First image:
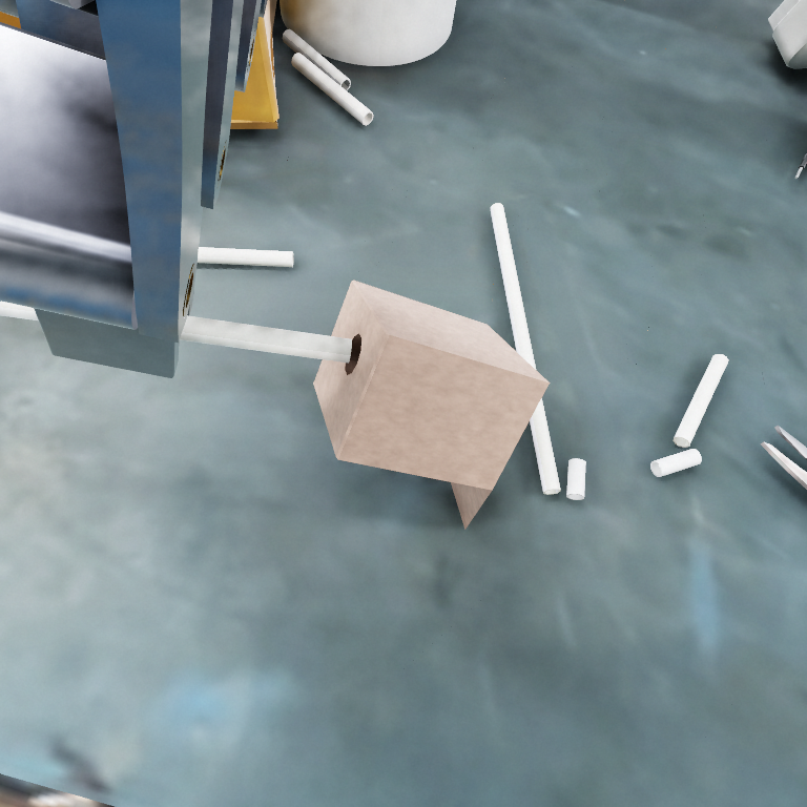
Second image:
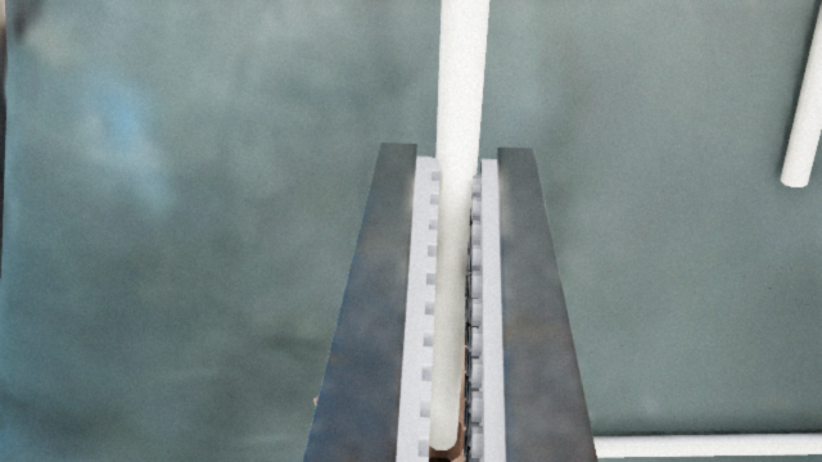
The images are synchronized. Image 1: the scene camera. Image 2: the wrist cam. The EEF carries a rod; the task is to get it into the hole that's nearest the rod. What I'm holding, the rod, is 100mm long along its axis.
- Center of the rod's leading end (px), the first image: (350, 351)
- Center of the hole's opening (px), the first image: (353, 354)
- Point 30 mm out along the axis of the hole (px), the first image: (217, 316)
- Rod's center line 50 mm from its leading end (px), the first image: (113, 318)
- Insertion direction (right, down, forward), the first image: [0.89, 0.22, 0.40]
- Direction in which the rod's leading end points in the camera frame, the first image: [0.98, 0.12, 0.16]
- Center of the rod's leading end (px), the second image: (441, 437)
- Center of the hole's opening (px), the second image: (438, 438)
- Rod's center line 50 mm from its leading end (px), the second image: (454, 209)
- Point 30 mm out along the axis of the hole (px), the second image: (438, 360)
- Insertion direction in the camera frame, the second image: [0.03, 0.58, 0.82]
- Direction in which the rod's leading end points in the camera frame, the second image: [-0.01, 0.78, 0.63]
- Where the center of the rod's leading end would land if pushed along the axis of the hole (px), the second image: (441, 439)
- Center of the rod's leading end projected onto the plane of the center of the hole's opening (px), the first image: (353, 352)

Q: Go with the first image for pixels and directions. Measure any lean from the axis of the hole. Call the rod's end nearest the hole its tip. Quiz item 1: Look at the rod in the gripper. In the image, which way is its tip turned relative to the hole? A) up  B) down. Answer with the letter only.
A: A

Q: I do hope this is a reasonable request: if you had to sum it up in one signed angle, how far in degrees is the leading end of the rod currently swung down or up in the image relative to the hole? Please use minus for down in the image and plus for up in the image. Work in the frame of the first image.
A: +7.6°

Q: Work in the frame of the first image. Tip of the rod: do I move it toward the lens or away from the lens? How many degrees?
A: Away from the lens, 13.7°

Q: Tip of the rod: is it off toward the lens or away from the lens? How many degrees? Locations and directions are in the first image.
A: Toward the lens, 13.7°

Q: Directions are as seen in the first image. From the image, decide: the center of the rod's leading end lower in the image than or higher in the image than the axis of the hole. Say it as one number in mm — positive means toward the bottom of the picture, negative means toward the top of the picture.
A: -1

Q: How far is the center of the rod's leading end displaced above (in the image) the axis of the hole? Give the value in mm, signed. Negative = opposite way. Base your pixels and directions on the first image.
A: 1

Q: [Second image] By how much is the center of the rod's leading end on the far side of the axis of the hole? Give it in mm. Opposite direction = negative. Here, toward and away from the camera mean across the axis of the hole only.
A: 0
